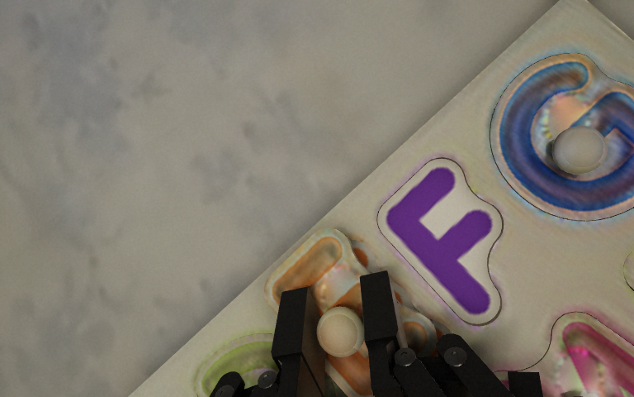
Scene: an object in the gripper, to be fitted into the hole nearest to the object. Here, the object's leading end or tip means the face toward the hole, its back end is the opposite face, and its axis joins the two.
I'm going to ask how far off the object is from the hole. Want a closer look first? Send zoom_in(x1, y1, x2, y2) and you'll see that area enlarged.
zoom_in(270, 97, 570, 397)
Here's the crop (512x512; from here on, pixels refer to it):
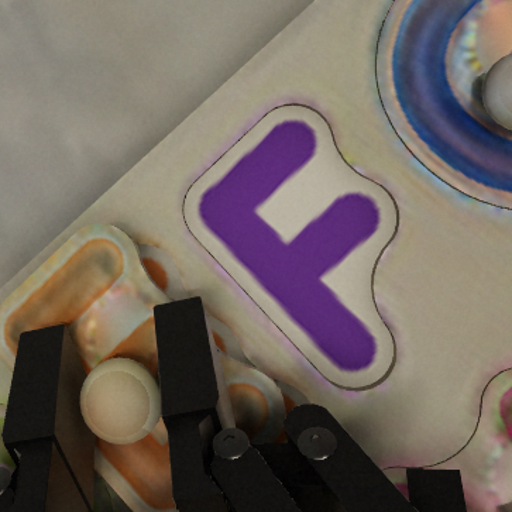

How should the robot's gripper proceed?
Tilt the object's back end 3.5 degrees toward the bottom of the picture, pivoting on its leading end. Shift the object 0.5 cm right and 0.4 cm toward the bottom of the picture. Then guide it straight in.

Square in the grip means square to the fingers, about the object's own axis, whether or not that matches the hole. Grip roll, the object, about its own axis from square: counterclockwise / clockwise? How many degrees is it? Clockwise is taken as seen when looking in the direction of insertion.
32.0 degrees counterclockwise
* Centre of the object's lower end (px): [133, 367]
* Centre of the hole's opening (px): [170, 382]
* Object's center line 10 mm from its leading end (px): [123, 376]
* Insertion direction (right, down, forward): [0.22, 0.05, 0.97]
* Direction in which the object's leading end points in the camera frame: [0.22, 0.11, 0.97]
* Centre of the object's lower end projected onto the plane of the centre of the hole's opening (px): [140, 357]
